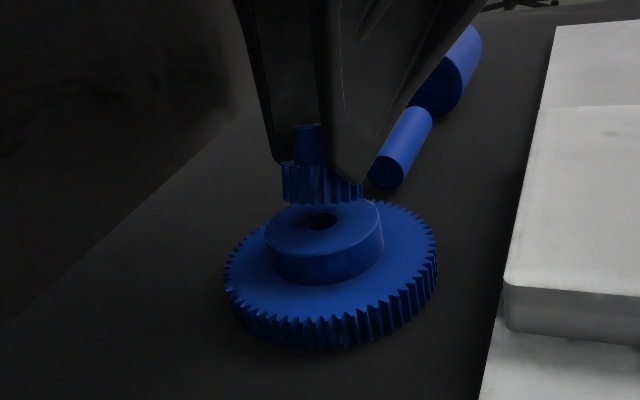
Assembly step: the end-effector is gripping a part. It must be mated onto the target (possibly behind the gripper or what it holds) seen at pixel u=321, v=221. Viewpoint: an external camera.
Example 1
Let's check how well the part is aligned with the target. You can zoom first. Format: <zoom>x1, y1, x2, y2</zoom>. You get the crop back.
<zoom>190, 70, 440, 320</zoom>
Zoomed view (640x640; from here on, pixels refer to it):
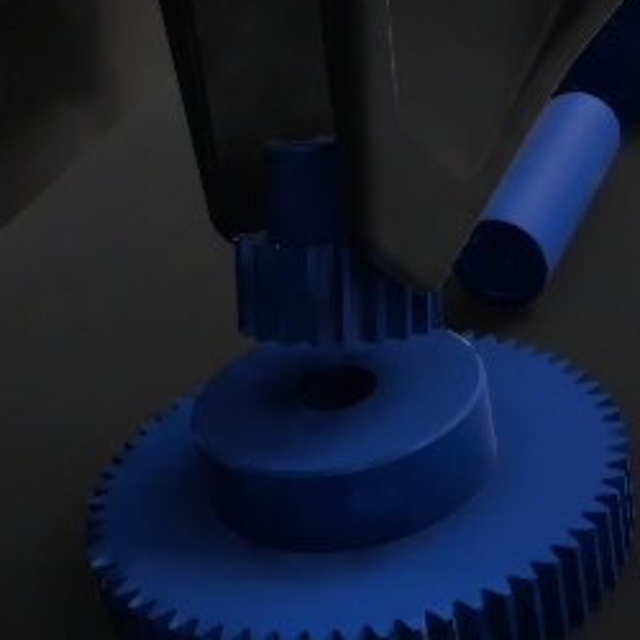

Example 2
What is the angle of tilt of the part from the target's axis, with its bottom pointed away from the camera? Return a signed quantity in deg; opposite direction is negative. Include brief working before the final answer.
If it were straight, the part would be seen about 62° from end-on
It's seen about 80° from end-on
Its rear end leans 80 - 62 = 18° further from the camera, so its bottom points nearer to the camera
=> -18

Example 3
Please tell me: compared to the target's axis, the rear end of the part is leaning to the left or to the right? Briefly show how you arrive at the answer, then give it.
Bottom at (340, 326)
20 mm back along its center line: (334, 143)
If it were straight, that would be at (305, 159)
The difference has a component of 32.3 px to the right
At about 9.47 px/mm, that's 32.3 / 9.47 = 3.4 mm
Its rear end leans asin(3.4 / 20) = 10° that way, so its bottom points to the left
=> Right
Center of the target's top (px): (335, 388)
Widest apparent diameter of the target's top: 299 px
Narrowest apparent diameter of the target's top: 148 px
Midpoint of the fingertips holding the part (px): (320, 260)
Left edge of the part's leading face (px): (237, 330)
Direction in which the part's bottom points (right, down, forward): [0.03, 0.98, 0.18]
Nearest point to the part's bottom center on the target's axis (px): (323, 330)
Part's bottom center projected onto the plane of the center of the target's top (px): (351, 384)
